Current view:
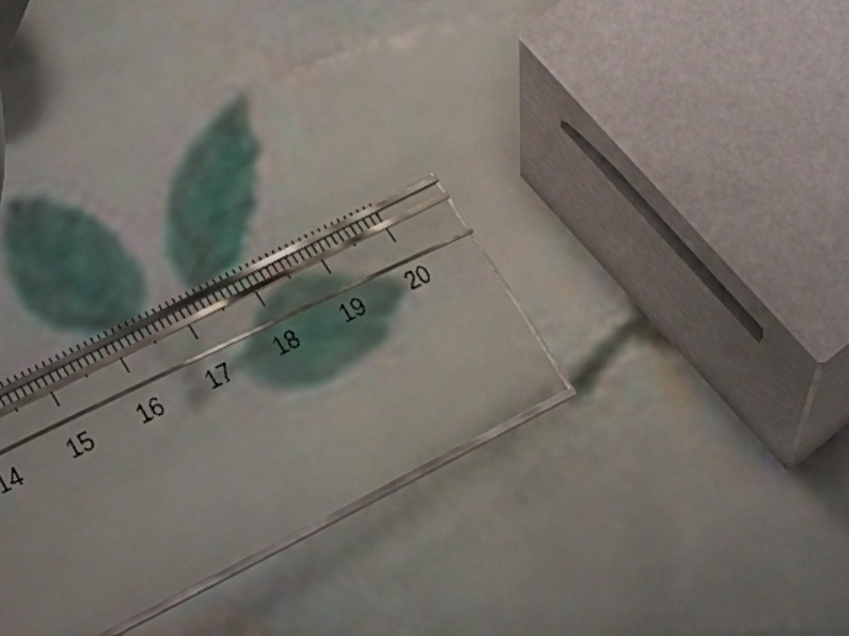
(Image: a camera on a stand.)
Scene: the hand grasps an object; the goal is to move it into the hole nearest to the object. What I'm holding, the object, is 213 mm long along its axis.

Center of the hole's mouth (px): (660, 225)
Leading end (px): (506, 280)
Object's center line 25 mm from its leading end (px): (343, 363)
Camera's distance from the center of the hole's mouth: 36.3 cm
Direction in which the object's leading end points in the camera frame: [0.85, -0.43, 0.32]
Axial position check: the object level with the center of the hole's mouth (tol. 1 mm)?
No
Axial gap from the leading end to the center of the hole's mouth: 0.0207 m
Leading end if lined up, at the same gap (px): (541, 318)
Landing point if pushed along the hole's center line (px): (624, 189)
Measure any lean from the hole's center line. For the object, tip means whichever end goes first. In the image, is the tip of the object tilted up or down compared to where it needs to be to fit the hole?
down
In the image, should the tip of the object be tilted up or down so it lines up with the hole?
up
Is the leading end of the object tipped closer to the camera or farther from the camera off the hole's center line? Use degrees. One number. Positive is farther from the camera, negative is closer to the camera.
5
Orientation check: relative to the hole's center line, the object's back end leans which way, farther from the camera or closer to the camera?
Closer
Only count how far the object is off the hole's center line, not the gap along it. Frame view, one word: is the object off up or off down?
up
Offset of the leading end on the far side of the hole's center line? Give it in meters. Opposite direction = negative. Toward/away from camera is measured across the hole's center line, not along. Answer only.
0.0028
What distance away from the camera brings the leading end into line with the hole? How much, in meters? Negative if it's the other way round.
-0.0028
